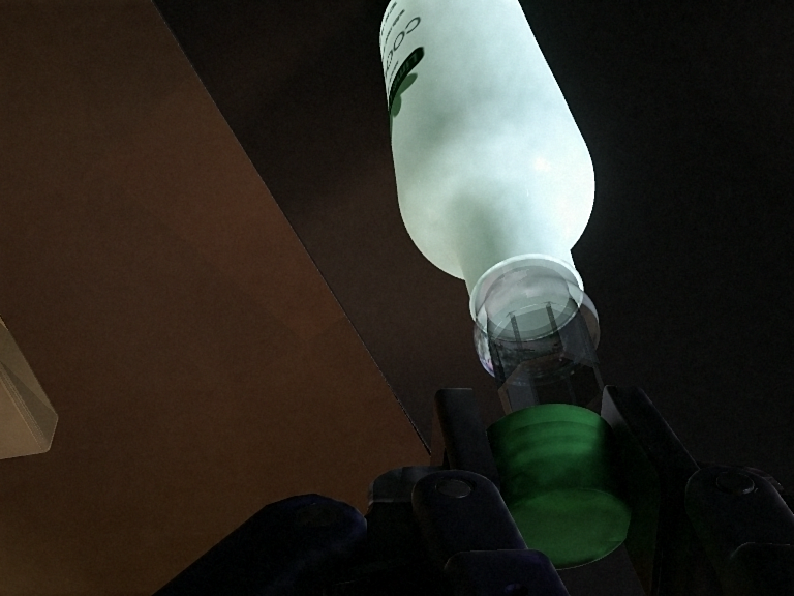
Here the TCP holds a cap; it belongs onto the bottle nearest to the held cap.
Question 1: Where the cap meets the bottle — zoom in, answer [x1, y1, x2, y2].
[390, 290, 690, 590]
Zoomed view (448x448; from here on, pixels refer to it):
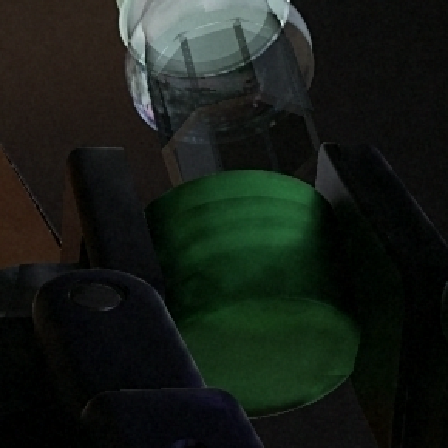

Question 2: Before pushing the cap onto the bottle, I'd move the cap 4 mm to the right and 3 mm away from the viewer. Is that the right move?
No. Swing the cap's back end 3° to the right and 3° toward the viewer, pivoting on its leading end. Then make that move, and slide it straight on.

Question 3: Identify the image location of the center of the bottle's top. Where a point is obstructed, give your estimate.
x=243, y=151

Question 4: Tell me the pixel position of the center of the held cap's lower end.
x=229, y=235

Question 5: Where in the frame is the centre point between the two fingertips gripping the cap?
x=220, y=221

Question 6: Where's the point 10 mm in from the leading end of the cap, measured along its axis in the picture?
x=242, y=306

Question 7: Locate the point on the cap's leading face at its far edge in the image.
x=246, y=294

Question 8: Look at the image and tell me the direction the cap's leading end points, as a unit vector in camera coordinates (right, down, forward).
[-0.04, -0.69, 0.72]

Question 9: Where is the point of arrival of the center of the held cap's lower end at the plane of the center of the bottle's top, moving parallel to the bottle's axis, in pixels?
x=207, y=145
